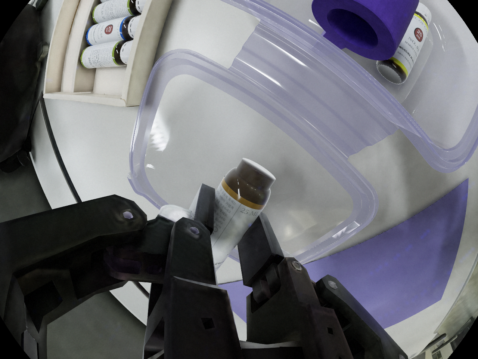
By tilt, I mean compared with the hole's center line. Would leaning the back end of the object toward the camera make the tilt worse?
Yes

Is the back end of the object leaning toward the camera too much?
Yes

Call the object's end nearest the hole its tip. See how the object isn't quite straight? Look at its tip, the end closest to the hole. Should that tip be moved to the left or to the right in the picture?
Right

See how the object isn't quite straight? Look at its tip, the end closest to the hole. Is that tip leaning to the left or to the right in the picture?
Left

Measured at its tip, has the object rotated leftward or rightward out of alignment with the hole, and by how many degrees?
Leftward, 3°

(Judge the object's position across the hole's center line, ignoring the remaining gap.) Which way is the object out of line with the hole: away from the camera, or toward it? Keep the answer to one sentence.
It is out of line away from the camera.

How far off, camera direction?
3.2 mm too far from the camera.
